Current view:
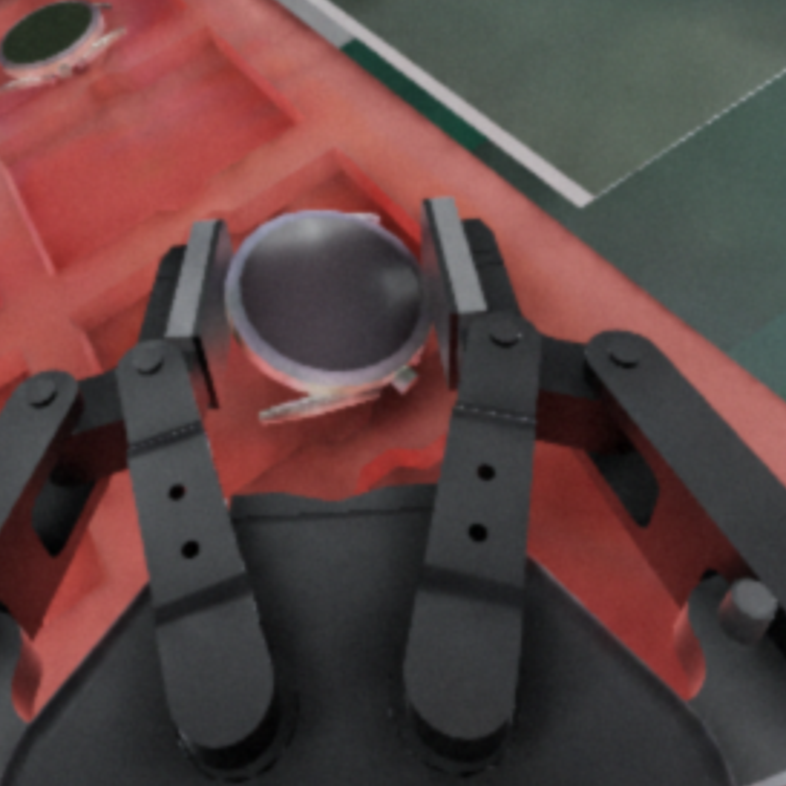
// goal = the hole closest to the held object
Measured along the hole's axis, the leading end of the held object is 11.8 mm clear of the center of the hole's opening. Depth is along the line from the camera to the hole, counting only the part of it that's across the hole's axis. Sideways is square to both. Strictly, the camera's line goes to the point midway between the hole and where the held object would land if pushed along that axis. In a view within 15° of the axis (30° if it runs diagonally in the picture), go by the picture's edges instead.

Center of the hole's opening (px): [266, 309]
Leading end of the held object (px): [323, 313]
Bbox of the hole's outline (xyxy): [62, 137, 516, 555]
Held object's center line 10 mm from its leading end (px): [330, 289]
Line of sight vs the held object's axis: 32°
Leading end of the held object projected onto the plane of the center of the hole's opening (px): [334, 339]
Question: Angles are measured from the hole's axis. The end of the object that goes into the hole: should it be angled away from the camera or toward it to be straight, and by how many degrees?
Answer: Toward the camera, 9°
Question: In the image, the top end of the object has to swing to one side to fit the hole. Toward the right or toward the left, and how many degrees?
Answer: Toward the left, 19°
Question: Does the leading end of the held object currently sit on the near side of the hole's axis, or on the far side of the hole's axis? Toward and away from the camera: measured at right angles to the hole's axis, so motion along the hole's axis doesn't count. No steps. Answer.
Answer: Near side
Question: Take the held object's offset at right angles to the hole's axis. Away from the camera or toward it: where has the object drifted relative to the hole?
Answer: Toward it
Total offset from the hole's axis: 0.021 m
